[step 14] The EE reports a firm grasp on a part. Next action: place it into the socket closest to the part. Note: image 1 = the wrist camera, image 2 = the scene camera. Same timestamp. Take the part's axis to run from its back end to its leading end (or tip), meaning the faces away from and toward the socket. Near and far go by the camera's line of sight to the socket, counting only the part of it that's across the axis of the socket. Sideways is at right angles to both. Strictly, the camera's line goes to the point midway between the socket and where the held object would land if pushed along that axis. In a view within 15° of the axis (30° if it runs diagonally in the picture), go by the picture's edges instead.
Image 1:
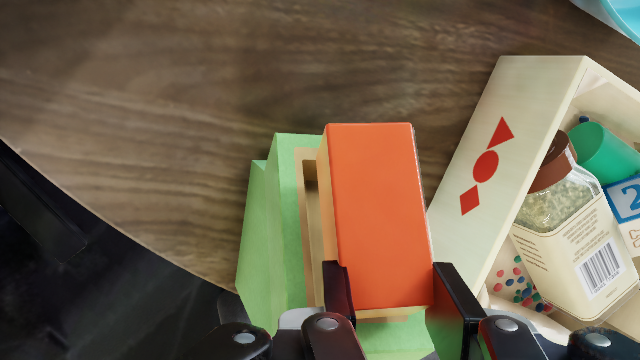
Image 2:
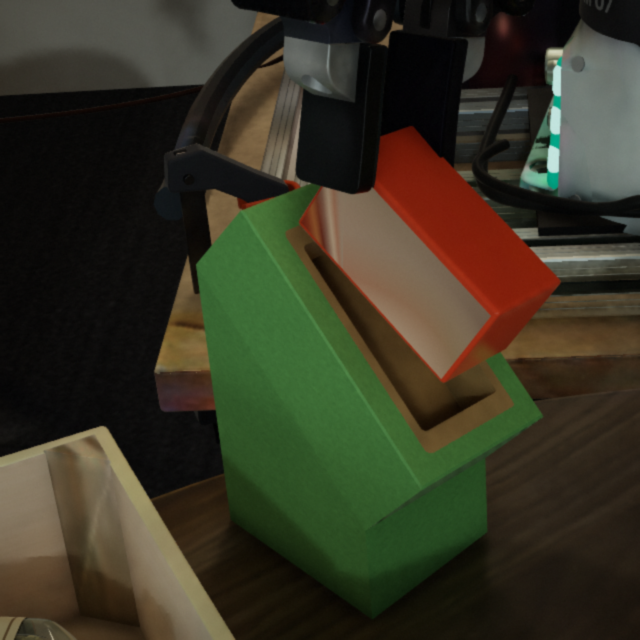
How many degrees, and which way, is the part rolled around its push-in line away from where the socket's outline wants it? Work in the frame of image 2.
2° counterclockwise.
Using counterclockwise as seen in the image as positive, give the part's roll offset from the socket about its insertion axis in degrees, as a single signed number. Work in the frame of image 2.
2
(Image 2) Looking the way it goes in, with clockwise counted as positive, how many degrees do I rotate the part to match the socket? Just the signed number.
+2
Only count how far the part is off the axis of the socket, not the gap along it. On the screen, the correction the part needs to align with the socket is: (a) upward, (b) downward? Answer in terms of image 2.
(b) downward
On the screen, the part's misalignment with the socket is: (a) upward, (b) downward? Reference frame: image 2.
(a) upward
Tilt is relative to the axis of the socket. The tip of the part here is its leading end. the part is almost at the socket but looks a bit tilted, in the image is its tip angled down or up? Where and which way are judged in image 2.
its tip is angled down.
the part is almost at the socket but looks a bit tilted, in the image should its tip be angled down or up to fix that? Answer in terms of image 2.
its tip should be angled up.
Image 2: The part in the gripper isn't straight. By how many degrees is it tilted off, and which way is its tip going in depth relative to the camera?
8°, tip toward the camera
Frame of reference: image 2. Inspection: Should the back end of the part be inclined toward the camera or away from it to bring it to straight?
The back end should be inclined 8° toward the camera.
